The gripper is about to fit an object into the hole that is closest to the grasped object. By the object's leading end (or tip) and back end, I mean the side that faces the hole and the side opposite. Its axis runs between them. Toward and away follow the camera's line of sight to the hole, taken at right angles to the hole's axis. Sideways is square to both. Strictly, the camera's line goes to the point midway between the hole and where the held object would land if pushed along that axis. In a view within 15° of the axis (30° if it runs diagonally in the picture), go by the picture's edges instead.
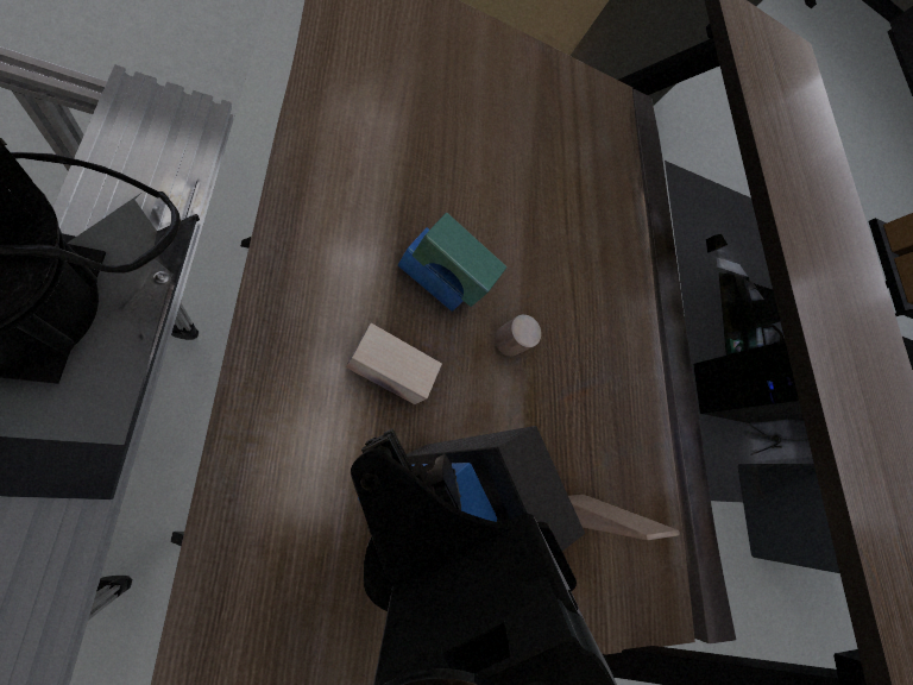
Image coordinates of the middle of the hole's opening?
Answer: (471, 495)
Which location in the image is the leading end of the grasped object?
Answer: (444, 488)
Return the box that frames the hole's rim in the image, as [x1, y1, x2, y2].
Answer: [436, 464, 516, 534]
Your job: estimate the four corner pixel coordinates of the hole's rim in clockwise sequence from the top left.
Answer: (436, 465), (486, 464), (516, 534), (459, 519)
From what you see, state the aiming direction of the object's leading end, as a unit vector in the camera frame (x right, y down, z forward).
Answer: [0.67, -0.36, 0.65]
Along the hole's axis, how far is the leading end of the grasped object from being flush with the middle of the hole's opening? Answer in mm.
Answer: 11.9 mm
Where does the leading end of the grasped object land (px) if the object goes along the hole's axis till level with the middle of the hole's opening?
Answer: (463, 477)
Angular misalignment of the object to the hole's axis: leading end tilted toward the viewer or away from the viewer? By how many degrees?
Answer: 11° away
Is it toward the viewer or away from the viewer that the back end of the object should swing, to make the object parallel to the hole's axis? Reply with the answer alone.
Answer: Away
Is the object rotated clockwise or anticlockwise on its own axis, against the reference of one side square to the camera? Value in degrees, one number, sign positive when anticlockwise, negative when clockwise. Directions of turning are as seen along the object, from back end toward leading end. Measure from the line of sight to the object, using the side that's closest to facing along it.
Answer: -23
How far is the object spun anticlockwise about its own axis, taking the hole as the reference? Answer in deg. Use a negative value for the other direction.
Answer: -7
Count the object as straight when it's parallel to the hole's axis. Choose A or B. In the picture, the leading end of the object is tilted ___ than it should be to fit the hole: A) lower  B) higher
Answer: B
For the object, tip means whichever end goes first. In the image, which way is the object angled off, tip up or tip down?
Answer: Tip up
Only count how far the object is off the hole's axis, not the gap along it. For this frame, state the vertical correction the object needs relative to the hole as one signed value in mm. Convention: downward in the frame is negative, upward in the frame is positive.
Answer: -9.2 mm
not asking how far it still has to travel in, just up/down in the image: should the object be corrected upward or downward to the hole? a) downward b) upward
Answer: a
